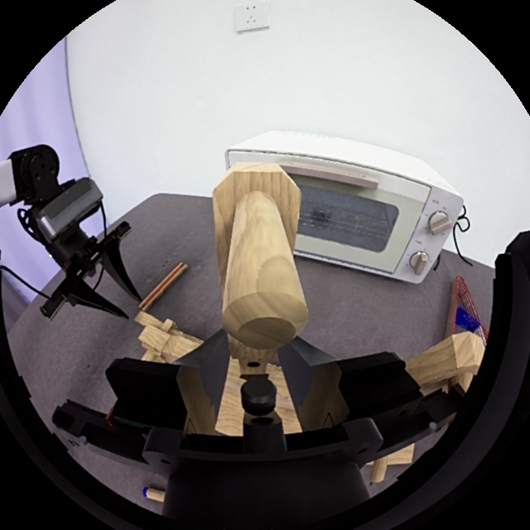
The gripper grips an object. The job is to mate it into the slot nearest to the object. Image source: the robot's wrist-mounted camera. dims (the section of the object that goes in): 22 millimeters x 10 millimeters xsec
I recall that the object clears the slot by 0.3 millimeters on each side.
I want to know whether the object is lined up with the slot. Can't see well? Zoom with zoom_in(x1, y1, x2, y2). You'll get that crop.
zoom_in(190, 300, 300, 410)
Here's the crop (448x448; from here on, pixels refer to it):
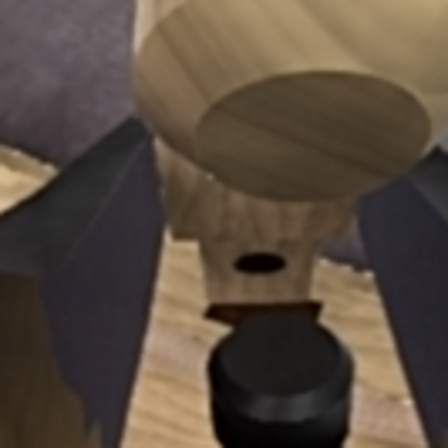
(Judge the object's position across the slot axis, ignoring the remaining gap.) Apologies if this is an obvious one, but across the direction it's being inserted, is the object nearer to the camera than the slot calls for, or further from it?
further
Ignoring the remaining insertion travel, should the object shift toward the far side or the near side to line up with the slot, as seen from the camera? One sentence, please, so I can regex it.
It should shift toward the near side.
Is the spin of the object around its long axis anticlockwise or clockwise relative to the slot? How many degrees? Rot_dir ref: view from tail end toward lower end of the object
22° anticlockwise
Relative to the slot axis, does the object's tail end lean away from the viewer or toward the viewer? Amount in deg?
7° away
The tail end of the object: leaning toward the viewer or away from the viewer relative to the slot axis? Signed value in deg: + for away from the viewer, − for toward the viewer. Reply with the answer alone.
7
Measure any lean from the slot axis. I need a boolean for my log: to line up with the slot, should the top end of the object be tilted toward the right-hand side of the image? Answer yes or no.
no
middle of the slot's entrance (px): (263, 310)
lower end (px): (259, 282)
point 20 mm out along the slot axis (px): (257, 284)
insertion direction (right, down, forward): [0.01, 0.72, 0.69]
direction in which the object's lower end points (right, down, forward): [-0.05, 0.80, 0.60]
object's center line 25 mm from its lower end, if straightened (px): (250, 242)
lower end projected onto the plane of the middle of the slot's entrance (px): (262, 299)
